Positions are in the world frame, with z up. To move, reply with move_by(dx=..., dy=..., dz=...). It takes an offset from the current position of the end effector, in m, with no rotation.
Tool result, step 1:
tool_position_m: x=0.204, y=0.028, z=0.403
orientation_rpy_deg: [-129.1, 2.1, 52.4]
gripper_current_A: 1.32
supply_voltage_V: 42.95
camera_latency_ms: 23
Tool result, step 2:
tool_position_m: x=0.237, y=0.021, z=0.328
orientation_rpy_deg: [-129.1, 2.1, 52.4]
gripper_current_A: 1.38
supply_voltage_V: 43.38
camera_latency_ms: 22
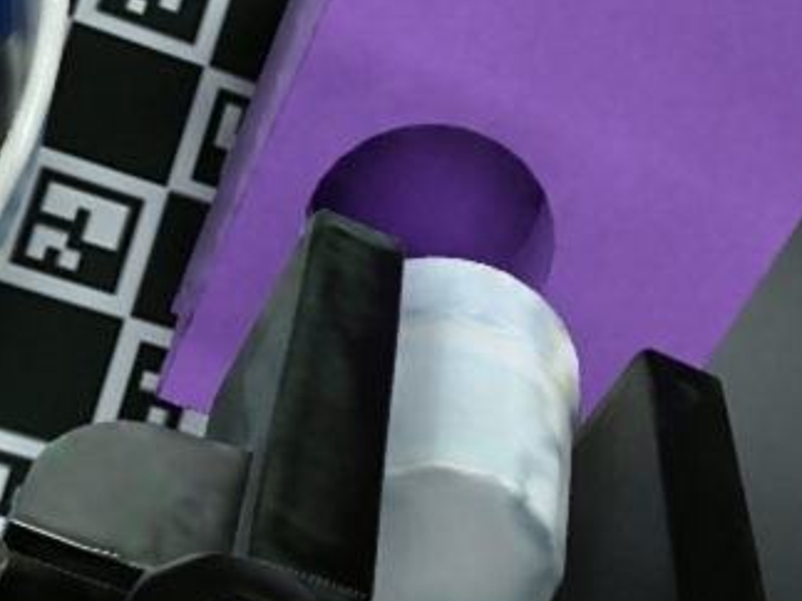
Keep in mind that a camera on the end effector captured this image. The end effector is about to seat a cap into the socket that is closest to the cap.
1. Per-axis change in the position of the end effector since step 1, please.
x=0.033, y=-0.007, z=-0.075

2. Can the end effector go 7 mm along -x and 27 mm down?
move_by(dx=-0.007, dy=0.000, dz=-0.027)
